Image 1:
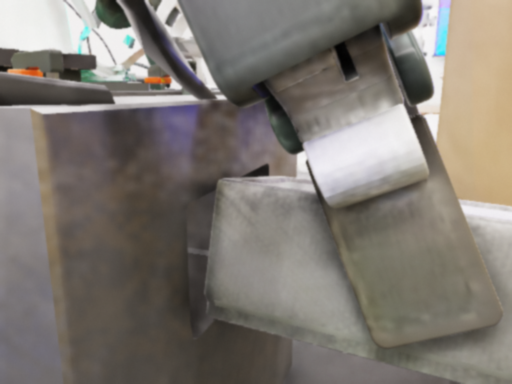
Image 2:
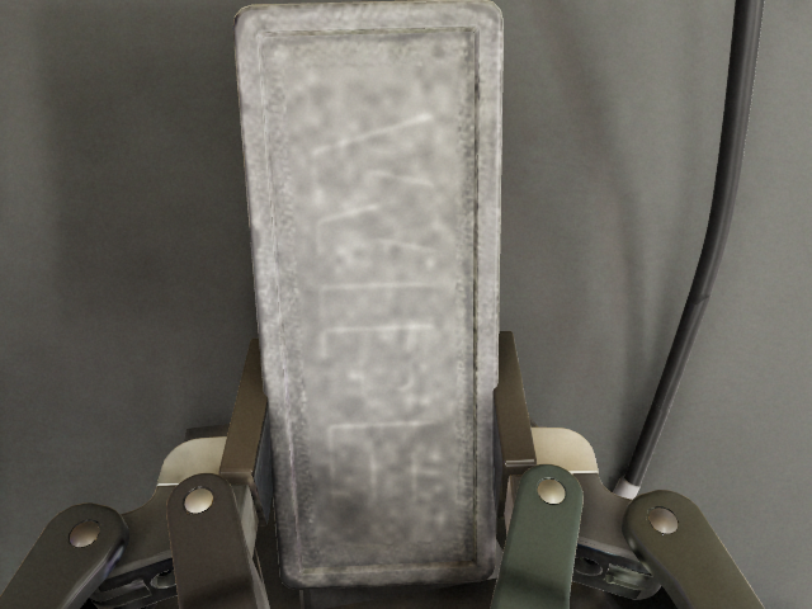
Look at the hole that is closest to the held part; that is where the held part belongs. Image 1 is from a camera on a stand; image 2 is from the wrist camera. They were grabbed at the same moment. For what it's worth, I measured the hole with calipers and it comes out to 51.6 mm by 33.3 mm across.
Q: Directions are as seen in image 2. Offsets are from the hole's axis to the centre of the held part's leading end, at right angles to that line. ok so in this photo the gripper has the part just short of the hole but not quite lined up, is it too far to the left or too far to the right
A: too far to the left

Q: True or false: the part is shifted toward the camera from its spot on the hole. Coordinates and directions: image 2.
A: True

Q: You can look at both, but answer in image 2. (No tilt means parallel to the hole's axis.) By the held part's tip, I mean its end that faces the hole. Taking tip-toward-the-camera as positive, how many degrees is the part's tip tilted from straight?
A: 3 degrees

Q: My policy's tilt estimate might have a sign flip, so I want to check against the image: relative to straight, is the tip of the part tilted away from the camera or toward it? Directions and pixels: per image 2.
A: The tip is tilted toward the camera.

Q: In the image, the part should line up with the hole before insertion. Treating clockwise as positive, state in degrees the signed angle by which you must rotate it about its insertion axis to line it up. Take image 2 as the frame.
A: -11°
